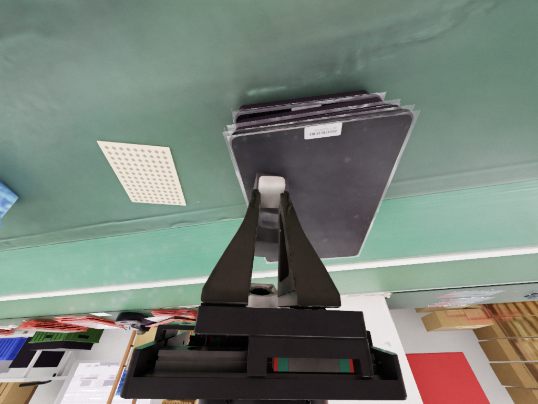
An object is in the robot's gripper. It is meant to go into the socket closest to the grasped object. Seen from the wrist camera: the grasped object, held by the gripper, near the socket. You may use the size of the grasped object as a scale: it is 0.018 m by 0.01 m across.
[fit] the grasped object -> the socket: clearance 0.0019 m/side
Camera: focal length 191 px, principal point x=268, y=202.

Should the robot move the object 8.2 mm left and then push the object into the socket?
No. That move goes the wrong way. Tilt the object's tail end 8 degrees right, pivoting on its leading end. Twist it 2 degrees clockwise, as seen from its tail end. Move the object 8.2 mm right. Then guide it straight in.

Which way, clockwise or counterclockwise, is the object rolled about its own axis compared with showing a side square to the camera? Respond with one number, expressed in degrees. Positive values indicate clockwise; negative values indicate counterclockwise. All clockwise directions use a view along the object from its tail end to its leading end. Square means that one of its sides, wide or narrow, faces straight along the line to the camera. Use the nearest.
-8

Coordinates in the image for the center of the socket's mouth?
x=273, y=220

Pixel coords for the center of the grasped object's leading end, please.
x=268, y=204

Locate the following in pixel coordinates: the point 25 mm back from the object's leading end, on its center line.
x=272, y=180

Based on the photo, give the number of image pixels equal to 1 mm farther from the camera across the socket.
1.0

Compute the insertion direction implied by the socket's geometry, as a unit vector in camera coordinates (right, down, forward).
[-0.23, 0.63, 0.74]

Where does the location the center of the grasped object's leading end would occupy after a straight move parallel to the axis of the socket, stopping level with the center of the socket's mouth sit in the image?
x=264, y=216
